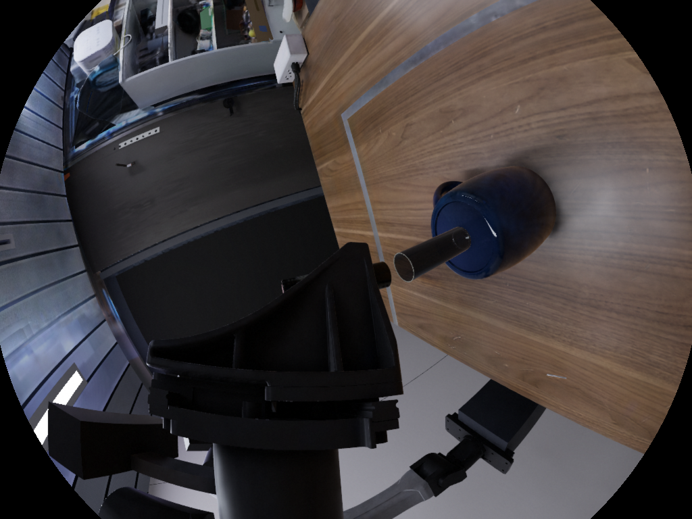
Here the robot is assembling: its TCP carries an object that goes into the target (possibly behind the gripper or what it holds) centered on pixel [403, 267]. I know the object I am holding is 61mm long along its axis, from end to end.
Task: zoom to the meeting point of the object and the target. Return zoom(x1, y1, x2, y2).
zoom(340, 210, 440, 310)
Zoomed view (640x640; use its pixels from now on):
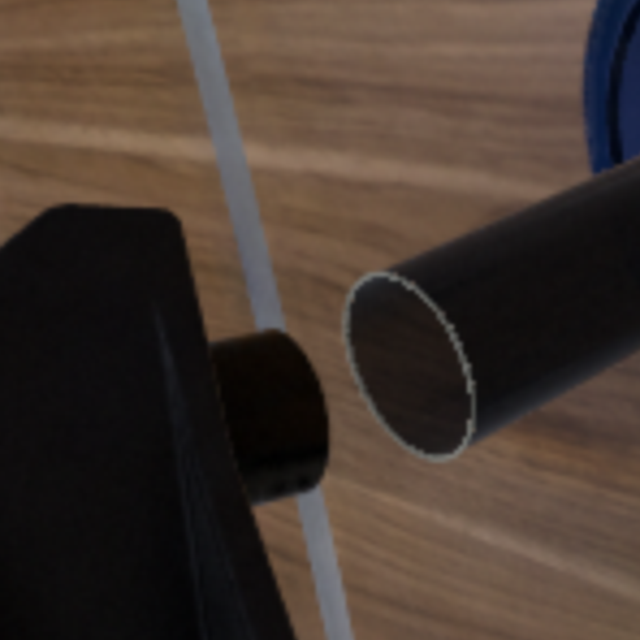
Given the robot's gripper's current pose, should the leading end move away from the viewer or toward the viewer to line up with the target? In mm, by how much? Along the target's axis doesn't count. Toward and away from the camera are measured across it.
toward, 6.5 mm
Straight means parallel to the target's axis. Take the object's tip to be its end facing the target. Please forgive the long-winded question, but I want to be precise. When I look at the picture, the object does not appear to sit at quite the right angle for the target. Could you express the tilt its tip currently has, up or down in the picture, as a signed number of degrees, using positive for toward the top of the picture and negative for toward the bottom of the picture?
-10.6°
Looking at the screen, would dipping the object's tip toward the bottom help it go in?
No
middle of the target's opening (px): (405, 368)
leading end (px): (290, 410)
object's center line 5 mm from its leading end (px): (243, 421)
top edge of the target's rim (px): (364, 281)
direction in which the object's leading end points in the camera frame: [0.93, -0.18, 0.31]
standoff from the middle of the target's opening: 9.5 mm
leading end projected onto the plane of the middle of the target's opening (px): (368, 373)
